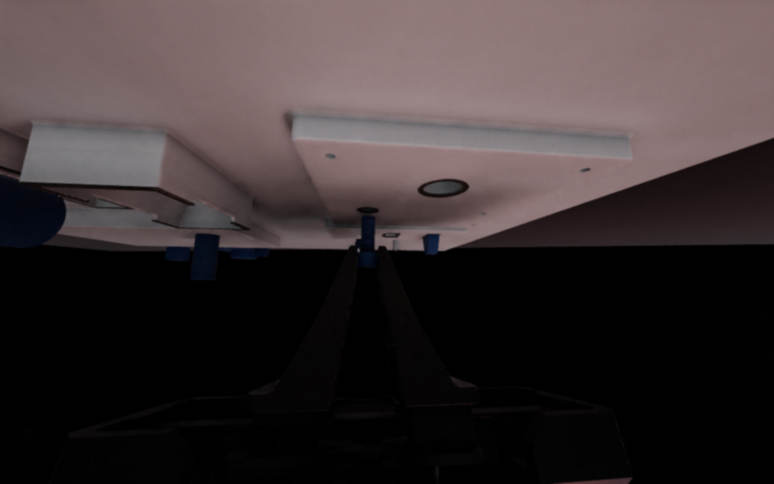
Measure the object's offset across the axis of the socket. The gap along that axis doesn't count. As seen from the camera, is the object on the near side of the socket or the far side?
near
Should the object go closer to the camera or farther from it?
Farther
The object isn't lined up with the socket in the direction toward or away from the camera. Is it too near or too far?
Too near
